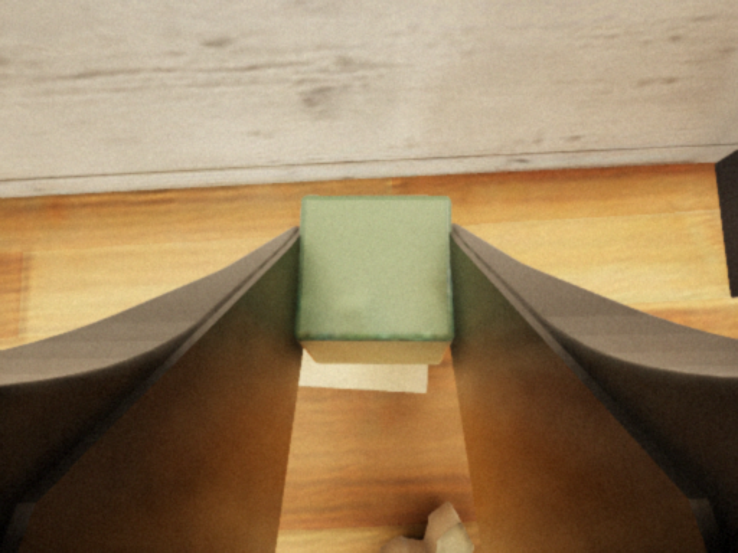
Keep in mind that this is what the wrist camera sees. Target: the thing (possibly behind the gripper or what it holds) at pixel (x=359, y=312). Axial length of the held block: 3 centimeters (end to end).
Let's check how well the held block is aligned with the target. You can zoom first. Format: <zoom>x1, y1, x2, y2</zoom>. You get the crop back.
<zoom>230, 190, 570, 530</zoom>
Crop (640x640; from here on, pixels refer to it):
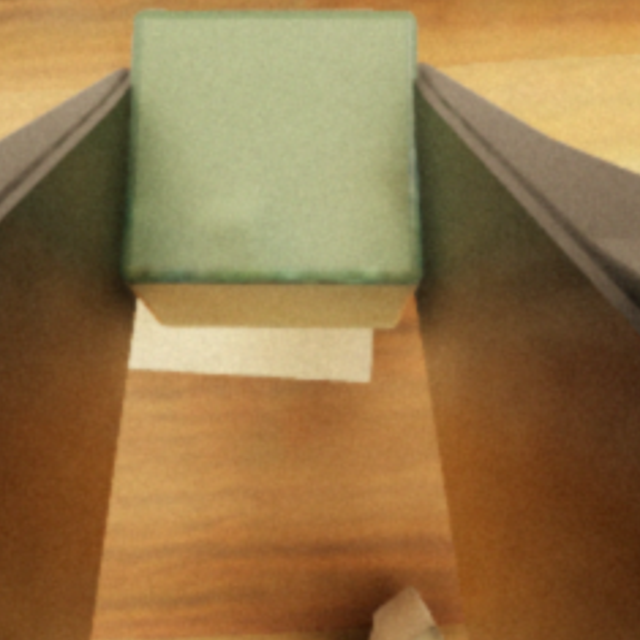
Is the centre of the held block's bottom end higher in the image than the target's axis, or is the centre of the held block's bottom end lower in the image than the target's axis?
lower
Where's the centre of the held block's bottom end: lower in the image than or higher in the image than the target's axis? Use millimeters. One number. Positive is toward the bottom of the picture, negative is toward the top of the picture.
1.3
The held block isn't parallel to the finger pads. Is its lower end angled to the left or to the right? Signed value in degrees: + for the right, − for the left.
0
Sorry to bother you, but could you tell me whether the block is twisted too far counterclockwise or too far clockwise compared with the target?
Counterclockwise
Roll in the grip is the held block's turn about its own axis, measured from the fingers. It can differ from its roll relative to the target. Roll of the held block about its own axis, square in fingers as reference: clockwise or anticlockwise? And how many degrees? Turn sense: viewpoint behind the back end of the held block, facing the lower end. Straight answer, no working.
clockwise, 1°
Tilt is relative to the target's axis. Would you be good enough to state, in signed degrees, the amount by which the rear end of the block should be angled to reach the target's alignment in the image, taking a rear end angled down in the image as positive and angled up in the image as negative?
+7°
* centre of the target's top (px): (242,230)
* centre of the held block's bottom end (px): (278,213)
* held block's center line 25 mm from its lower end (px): (275,153)
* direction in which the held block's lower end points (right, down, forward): [0.03, 0.29, 0.96]
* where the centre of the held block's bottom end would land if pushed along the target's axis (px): (279,239)
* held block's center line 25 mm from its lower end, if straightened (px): (277,182)
